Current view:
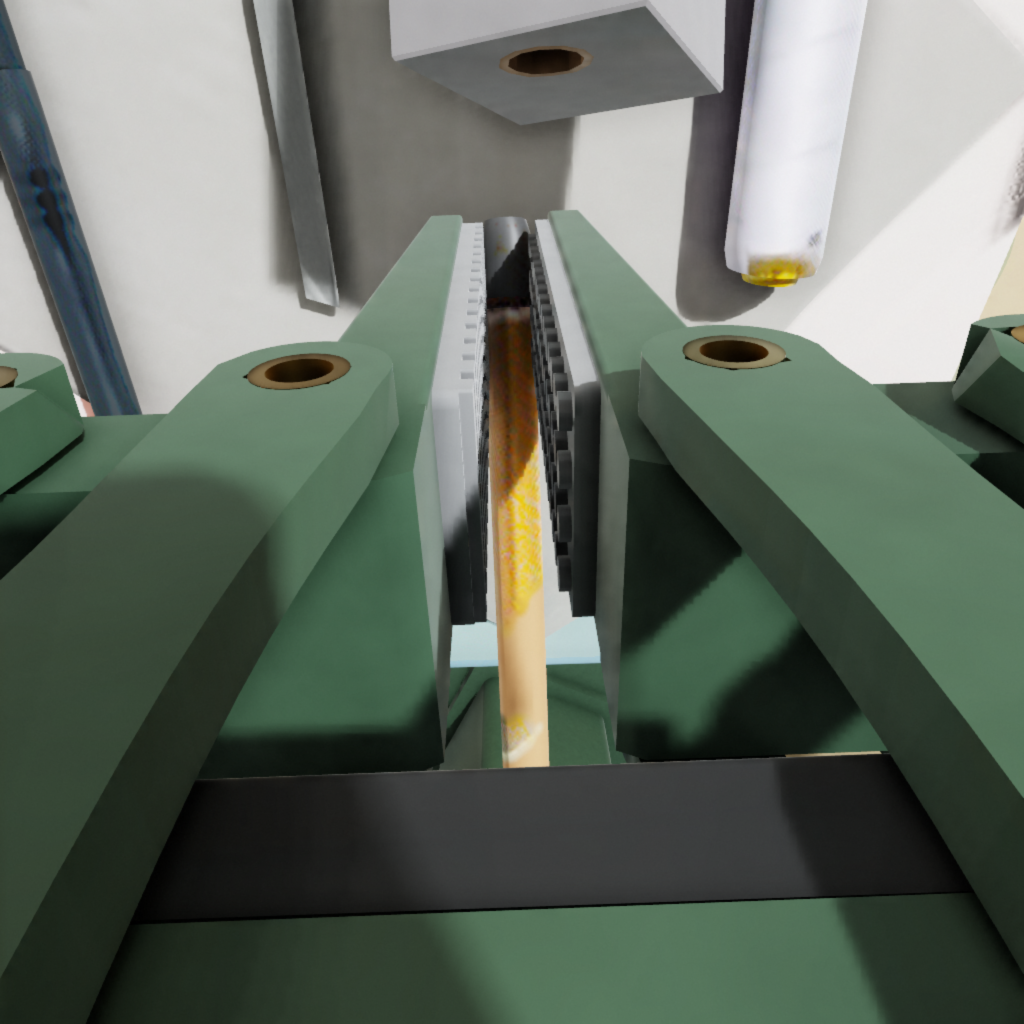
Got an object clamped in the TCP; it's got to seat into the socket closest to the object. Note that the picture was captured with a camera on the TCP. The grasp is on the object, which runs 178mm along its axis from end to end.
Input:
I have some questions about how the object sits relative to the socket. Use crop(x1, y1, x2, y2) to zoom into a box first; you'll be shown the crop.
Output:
crop(230, 0, 730, 500)
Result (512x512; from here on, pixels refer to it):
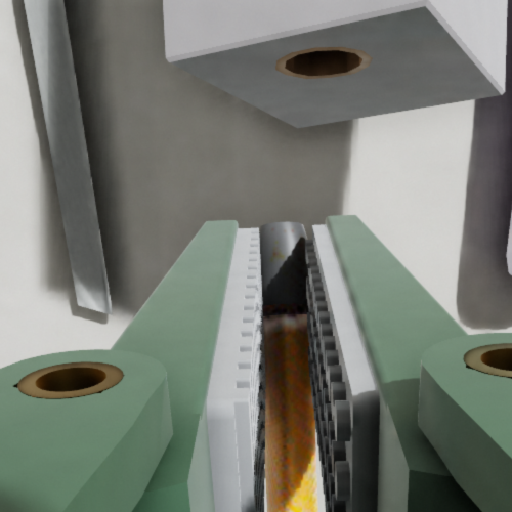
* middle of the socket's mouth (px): (323, 63)
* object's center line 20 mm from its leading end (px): (286, 363)
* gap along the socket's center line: 22.4 mm
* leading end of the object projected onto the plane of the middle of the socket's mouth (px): (277, 59)
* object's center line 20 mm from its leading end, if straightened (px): (284, 363)
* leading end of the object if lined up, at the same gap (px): (325, 226)
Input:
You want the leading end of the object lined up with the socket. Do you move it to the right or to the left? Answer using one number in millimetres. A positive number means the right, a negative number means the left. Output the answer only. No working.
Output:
6.6
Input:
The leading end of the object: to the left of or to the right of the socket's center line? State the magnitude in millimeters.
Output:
left, 6.6 mm
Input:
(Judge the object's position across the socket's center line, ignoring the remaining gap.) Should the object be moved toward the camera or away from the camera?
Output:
away from the camera
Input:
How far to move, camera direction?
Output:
2.6 mm away from the camera.
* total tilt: 1 deg
